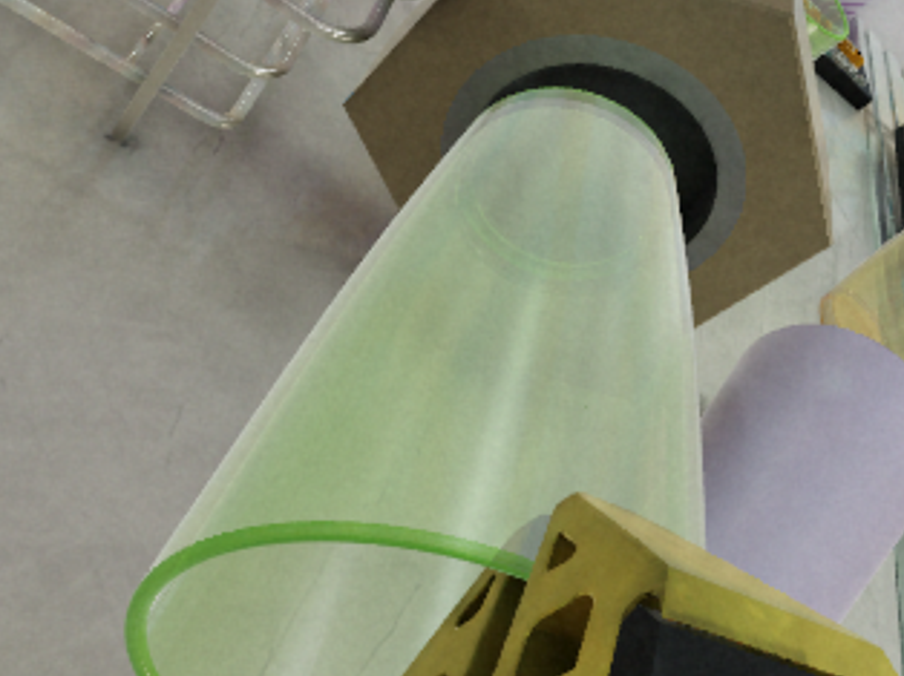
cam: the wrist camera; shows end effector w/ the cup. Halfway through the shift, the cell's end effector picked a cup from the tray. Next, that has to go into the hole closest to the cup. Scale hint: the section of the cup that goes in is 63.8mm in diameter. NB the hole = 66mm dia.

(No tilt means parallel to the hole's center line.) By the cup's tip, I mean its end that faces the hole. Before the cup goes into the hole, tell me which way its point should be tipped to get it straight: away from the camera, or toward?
Toward

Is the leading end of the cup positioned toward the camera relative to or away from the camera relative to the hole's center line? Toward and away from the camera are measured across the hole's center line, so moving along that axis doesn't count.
Away

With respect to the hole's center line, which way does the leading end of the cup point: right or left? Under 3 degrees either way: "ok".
ok
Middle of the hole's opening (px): (591, 176)
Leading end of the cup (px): (565, 186)
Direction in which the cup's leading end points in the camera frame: [0.11, -0.61, 0.79]
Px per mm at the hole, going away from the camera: 3.1
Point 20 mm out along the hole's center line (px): (578, 223)
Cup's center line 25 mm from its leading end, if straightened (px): (547, 245)
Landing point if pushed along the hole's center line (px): (567, 182)
